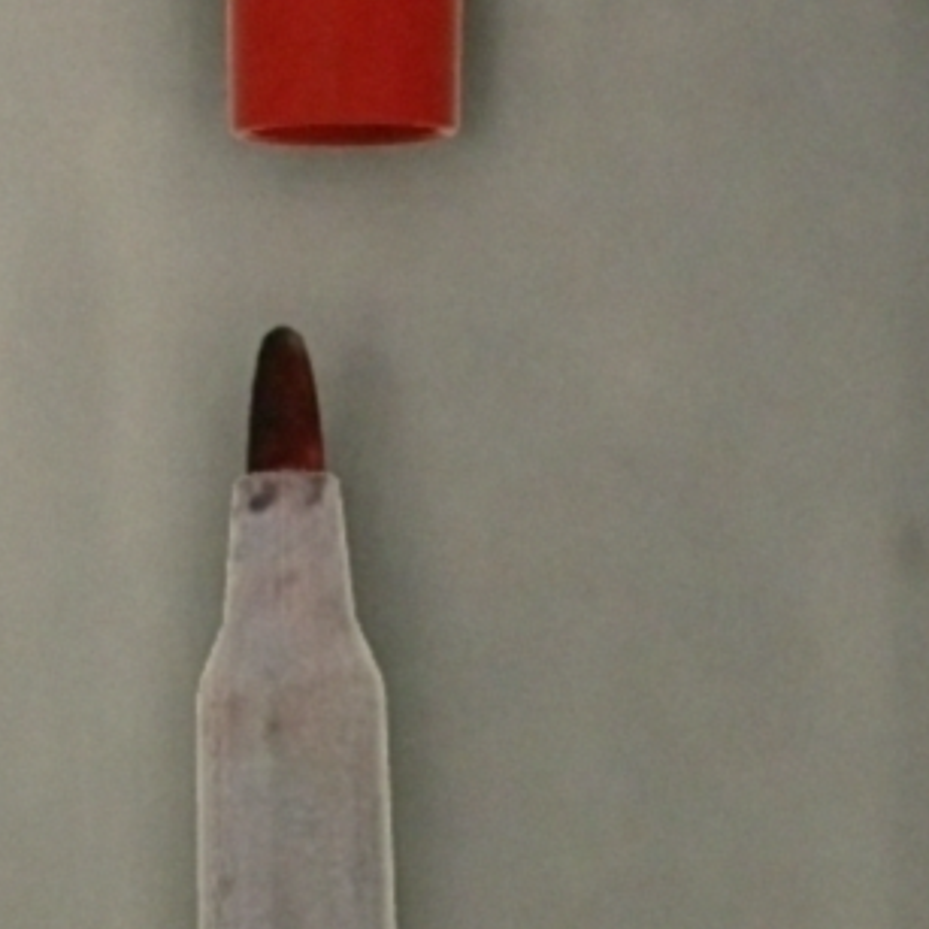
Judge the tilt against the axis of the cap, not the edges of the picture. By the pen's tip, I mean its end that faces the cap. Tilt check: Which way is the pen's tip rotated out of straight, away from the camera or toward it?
The tip is rotated 12° away from the camera.
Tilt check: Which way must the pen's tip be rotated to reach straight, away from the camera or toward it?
The tip must be rotated 12° toward the camera.
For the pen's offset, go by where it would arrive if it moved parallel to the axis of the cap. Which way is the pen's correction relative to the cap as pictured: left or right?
Right
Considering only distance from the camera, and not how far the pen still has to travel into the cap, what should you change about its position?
Move it farther from the camera
